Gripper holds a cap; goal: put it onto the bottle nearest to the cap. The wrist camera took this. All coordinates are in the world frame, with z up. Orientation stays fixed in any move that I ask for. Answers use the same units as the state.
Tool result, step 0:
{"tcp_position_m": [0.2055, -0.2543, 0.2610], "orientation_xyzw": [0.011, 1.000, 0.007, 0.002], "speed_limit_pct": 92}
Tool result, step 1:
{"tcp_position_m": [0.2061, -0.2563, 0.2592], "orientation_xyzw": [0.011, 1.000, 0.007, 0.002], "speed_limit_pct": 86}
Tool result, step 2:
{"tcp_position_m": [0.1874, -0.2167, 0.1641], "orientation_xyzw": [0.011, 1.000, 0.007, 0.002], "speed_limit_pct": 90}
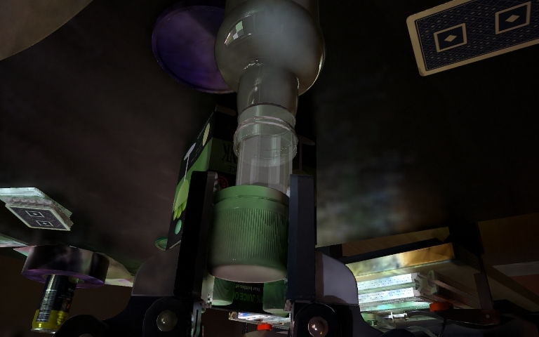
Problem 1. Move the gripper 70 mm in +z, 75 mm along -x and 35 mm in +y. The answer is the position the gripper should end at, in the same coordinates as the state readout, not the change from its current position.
[0.1124, -0.1817, 0.2341]
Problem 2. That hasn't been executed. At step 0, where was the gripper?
[0.2055, -0.2543, 0.2610]
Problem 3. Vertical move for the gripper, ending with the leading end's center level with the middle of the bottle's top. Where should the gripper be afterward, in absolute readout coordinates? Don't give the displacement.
[0.1874, -0.2167, 0.1558]
